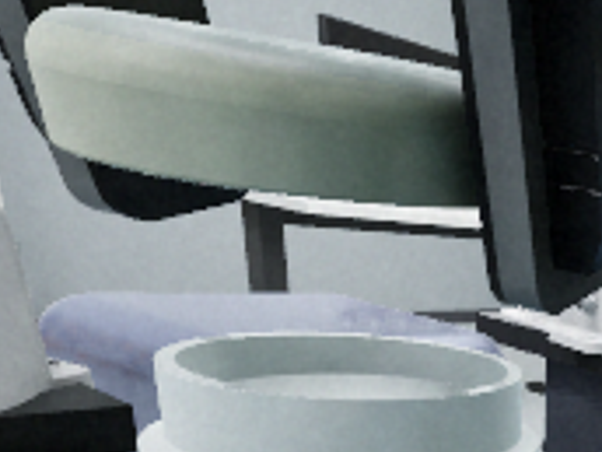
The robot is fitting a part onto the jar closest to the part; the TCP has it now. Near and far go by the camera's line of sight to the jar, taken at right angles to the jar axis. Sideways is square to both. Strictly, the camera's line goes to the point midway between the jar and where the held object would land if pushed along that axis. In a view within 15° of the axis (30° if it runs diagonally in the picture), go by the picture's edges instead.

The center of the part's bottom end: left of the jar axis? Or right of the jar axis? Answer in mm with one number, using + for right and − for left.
-0.4

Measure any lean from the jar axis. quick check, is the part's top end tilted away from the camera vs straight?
no

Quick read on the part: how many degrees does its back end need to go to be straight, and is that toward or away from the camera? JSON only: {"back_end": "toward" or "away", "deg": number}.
{"back_end": "away", "deg": 6}

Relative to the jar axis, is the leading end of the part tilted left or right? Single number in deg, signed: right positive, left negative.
3

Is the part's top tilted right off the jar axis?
No

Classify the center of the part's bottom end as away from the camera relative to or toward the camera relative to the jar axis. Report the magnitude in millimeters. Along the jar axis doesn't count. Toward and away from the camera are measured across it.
Can't tell exactly from this view: probably between 8.0 mm toward and 3.0 mm away. I'd look again from closer, or from another side.

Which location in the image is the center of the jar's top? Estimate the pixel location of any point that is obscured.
(357, 361)

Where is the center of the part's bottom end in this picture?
(342, 169)

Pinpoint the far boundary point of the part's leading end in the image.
(340, 146)

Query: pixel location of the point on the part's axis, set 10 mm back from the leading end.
(332, 86)

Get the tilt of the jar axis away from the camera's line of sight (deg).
78 deg

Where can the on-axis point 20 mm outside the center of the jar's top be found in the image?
(348, 217)

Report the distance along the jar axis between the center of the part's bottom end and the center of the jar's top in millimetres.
26.2 mm

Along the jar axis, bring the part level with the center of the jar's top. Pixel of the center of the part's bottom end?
(353, 361)

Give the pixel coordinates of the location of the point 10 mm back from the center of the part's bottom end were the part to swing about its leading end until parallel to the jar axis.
(337, 87)
